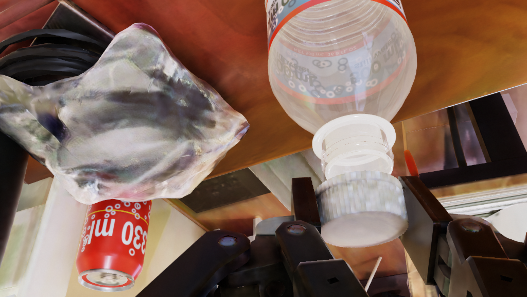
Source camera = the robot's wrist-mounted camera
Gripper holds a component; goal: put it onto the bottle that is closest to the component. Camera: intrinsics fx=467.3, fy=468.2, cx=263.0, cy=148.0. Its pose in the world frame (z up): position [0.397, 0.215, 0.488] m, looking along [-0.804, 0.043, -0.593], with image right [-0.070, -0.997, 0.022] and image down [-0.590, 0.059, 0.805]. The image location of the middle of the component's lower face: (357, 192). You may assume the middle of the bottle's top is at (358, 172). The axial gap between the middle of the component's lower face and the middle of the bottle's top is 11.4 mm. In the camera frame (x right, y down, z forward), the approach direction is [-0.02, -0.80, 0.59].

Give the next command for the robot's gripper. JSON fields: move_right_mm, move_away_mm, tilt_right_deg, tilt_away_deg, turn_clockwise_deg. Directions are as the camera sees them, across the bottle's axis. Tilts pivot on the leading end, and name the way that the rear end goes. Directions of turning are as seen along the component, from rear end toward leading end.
{"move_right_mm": 1.8, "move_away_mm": 5.2, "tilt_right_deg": 0, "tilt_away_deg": -2, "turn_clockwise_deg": 0}
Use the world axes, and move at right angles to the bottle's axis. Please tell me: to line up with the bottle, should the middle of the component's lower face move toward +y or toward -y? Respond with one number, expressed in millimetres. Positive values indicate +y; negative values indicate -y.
-2.7
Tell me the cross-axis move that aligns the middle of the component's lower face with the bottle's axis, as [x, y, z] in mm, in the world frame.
[-4.8, -2.7, 0.0]
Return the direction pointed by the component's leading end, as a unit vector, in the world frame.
[0.03, 0.00, -1.00]
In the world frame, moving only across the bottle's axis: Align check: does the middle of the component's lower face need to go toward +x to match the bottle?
no
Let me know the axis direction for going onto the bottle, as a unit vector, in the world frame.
[0.00, 0.00, -1.00]
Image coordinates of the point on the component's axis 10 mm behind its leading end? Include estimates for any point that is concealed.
(361, 218)
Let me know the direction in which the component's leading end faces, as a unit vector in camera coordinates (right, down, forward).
[-0.03, -0.82, 0.57]
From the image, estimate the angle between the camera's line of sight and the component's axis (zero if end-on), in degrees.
62°
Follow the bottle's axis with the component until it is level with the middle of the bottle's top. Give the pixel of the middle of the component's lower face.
(352, 165)
